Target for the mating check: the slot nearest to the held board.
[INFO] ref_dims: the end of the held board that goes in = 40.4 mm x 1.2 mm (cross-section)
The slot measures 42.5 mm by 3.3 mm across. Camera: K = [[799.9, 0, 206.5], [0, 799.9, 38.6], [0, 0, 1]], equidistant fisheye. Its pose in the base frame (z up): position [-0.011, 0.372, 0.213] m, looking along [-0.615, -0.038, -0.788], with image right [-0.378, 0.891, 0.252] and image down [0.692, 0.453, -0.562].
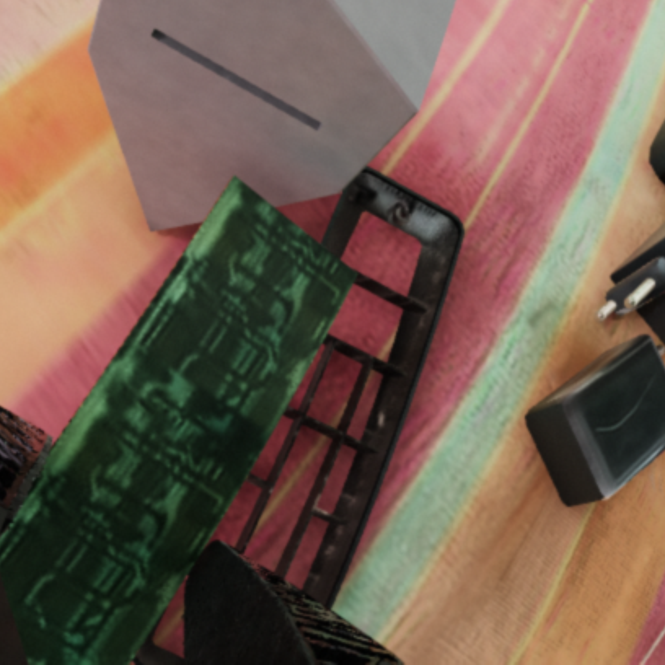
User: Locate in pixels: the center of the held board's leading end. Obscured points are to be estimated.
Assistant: (297, 226)
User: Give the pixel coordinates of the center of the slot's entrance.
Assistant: (236, 80)
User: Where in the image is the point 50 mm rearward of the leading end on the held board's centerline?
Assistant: (191, 404)
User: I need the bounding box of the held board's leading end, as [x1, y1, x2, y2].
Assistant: [232, 174, 358, 274]
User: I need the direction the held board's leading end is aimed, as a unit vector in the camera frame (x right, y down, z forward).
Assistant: [0.50, -0.67, 0.56]
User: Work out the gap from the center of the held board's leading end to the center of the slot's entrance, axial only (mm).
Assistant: 10.0 mm
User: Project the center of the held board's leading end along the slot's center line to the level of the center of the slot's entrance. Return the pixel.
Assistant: (312, 193)
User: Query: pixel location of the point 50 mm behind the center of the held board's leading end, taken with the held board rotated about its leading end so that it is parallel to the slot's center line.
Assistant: (209, 410)
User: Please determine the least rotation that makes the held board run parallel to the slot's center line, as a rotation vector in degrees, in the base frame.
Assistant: [0, -4, 4]
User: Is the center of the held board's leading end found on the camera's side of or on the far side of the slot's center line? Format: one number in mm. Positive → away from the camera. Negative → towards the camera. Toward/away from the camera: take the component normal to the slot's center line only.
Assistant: 28.4
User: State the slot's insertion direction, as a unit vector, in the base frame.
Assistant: [-1.00, 0.05, 0.00]
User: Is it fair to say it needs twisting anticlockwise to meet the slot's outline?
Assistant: Yes
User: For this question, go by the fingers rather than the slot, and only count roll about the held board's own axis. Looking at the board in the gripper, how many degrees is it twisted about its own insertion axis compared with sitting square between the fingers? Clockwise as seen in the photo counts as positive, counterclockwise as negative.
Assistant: 9.4°
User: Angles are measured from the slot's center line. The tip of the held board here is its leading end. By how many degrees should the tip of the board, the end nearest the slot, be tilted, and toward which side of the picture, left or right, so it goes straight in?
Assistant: 4.3° to the left
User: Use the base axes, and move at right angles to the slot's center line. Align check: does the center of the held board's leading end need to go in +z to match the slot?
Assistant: Yes
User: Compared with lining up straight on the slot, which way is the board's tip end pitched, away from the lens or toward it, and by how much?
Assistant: Toward the lens, 3.2°
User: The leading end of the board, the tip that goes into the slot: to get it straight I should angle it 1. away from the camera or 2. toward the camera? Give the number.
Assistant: 1
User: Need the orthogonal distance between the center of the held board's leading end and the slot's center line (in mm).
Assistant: 39.5 mm
